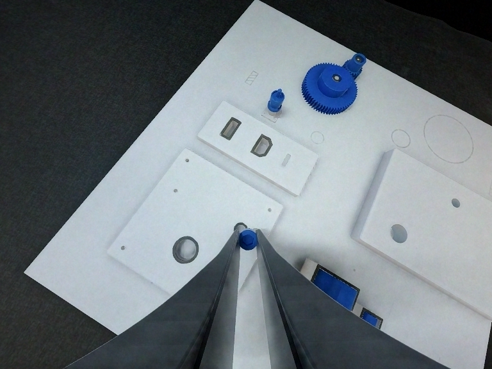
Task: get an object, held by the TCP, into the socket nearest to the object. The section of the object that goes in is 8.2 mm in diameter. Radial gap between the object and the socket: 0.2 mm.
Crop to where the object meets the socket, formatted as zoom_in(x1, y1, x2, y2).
zoom_in(210, 170, 310, 270)
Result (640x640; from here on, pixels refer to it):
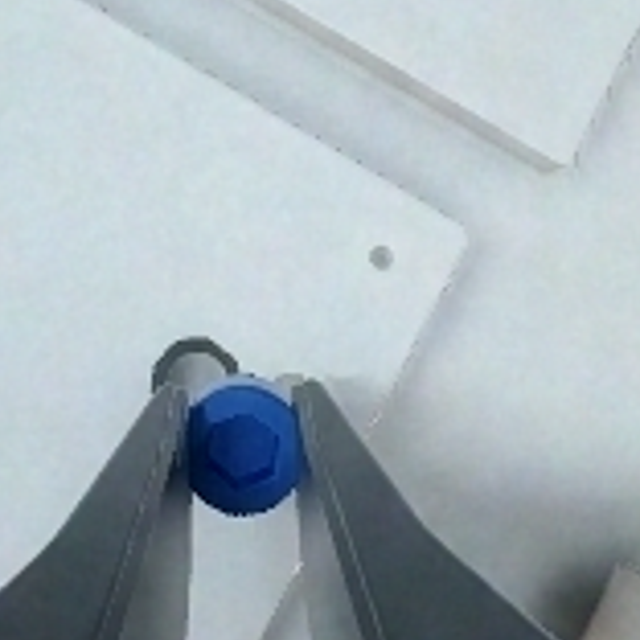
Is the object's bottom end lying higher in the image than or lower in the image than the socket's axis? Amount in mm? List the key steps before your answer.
Leading end at (242, 404), socket at (196, 385)
Gap along the axis ≈ 12.9 mm
Pushed straight in, it lands at (234, 397)
Its miss has a component of 12.8 px down in the image
Scale that way ≈ 7.48 px/mm
Offset = 12.8 / 7.48 = 1.7 mm
So: lower, 1.7 mm
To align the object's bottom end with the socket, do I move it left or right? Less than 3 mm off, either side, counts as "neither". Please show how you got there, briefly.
Leading end at (242, 404), socket at (196, 385)
Gap along the axis ≈ 12.9 mm
Pushed straight in, it lands at (234, 397)
Its miss has a component of 37.7 px right
Scale that way ≈ 7.2 px/mm
Offset = 37.7 / 7.2 = 5.2 mm
So: left
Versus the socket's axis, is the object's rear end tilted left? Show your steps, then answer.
Leading end at (242, 404)
20 mm back along its center line: (242, 434)
If it were straight, that would be at (259, 419)
The difference has a component of 17.3 px left
At about 9.2 px/mm, that's 17.3 / 9.2 = 1.9 mm
Its rear end leans asin(1.9 / 20) = 5° that way, so its leading end points right
So: yes
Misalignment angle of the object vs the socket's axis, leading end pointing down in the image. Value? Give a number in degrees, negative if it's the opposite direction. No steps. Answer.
-5
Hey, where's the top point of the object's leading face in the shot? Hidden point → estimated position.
(242, 371)
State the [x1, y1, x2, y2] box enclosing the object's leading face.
[210, 371, 275, 438]
